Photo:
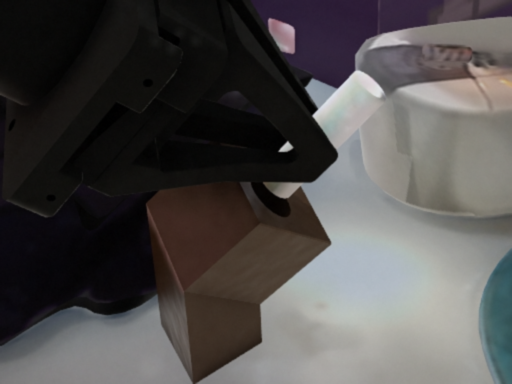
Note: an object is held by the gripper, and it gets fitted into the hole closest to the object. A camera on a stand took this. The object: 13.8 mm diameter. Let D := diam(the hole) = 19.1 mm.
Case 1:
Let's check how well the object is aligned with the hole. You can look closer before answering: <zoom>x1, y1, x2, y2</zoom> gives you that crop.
<zoom>210, 80, 400, 270</zoom>
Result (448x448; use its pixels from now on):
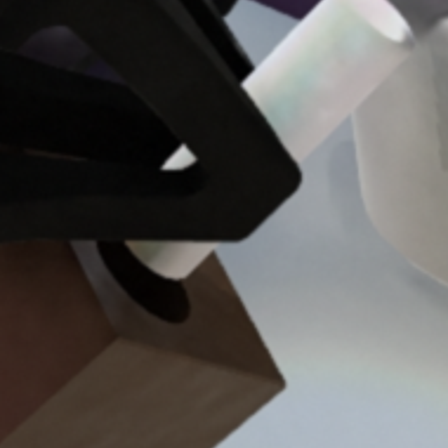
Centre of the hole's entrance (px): (143, 271)
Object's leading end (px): (152, 244)
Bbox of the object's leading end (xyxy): [116, 208, 188, 281]
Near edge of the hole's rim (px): (123, 289)
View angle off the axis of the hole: 67 degrees
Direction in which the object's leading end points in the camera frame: [-0.61, 0.63, 0.47]
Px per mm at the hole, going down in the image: 6.8
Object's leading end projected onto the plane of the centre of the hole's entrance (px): (139, 256)
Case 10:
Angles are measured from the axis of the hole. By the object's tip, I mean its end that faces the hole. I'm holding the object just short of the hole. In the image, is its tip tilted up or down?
Down
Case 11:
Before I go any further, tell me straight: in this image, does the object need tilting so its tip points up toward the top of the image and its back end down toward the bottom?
Yes
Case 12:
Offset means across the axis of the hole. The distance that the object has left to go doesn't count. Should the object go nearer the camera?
Yes
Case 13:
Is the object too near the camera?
No
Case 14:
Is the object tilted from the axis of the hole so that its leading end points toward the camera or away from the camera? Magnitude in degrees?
4 degrees away
